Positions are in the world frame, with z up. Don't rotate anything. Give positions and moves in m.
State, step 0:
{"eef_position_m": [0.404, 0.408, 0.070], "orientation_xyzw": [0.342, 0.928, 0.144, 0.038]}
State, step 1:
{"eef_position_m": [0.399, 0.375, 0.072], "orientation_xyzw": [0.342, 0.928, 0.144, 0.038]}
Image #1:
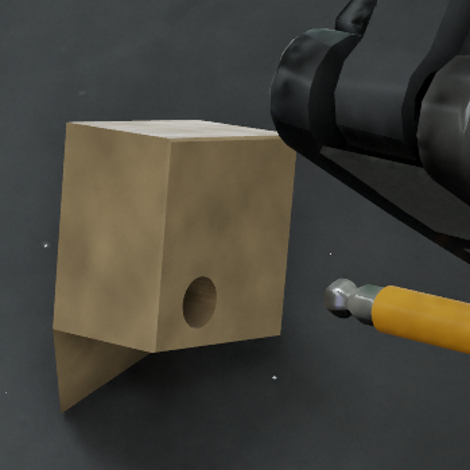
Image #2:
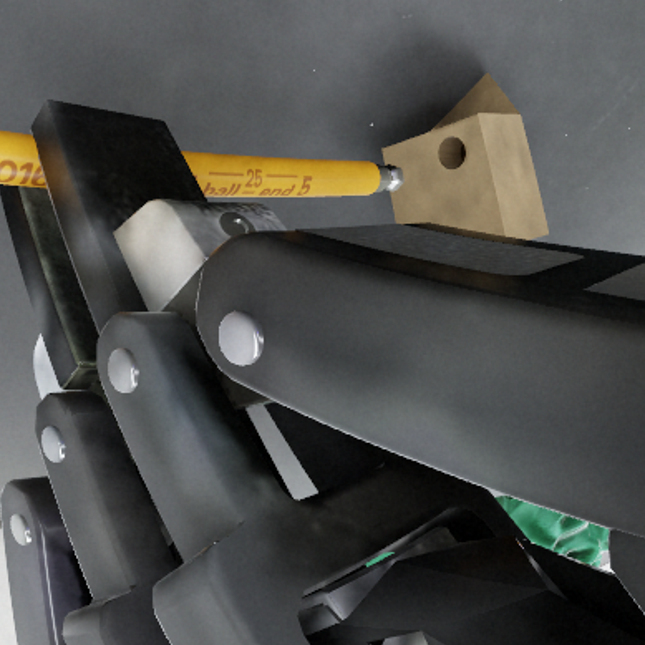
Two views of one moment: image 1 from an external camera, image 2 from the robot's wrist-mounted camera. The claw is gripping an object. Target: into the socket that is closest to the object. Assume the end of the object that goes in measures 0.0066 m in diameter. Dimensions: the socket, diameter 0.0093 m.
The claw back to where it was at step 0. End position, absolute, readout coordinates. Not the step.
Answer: [0.404, 0.408, 0.070]

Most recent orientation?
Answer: [0.342, 0.928, 0.144, 0.038]
